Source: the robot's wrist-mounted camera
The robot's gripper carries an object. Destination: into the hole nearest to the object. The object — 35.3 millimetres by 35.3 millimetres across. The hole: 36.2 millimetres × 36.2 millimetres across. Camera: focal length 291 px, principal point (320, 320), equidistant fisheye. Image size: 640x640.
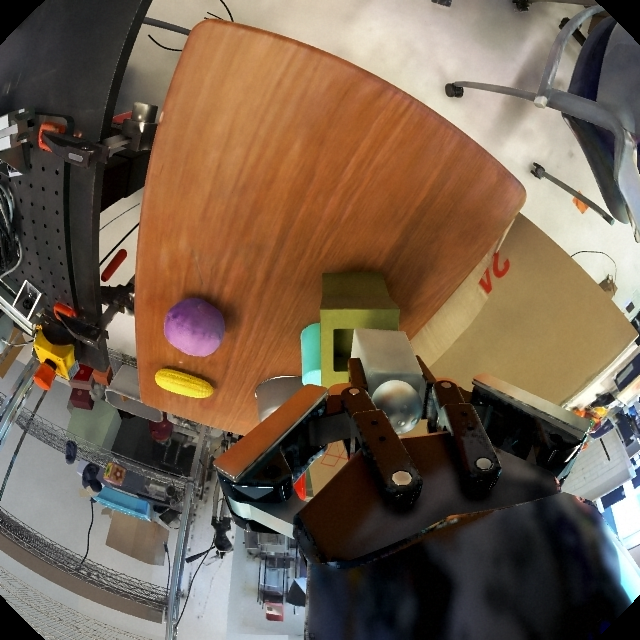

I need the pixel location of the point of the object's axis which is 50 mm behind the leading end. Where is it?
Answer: (390, 390)
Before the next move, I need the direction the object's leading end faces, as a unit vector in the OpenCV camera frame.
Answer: [0.03, -0.29, 0.96]
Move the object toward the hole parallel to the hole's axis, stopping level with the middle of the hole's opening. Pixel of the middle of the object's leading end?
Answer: (372, 339)
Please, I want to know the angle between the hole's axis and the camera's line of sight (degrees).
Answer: 23°
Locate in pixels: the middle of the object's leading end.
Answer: (376, 353)
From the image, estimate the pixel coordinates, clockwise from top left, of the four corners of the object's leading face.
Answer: (353, 327), (405, 330), (397, 377), (348, 374)
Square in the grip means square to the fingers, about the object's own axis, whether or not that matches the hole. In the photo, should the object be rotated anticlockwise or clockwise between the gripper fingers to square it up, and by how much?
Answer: It should be rotated 6° anticlockwise between the fingers.
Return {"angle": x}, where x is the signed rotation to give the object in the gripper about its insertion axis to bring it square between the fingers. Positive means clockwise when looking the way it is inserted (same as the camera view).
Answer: {"angle": -6}
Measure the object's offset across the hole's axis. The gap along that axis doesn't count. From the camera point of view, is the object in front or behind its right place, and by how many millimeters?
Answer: In front, 5.6 mm
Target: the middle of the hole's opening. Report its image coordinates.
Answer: (356, 350)
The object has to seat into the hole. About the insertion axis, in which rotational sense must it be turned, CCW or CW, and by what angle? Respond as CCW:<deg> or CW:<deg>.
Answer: CCW:5
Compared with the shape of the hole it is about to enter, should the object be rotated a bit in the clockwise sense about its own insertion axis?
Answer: No
